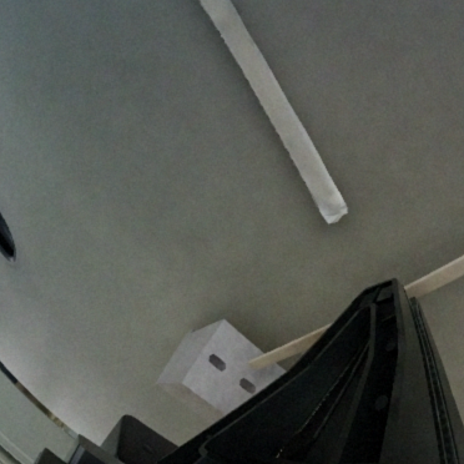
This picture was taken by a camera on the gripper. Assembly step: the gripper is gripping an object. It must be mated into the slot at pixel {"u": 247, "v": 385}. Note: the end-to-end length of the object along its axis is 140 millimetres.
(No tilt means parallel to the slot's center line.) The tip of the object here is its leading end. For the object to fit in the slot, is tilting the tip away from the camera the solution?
Yes
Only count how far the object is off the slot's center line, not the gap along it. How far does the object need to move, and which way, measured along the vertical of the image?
8.4 mm toward the bottom
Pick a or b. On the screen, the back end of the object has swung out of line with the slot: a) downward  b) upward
b
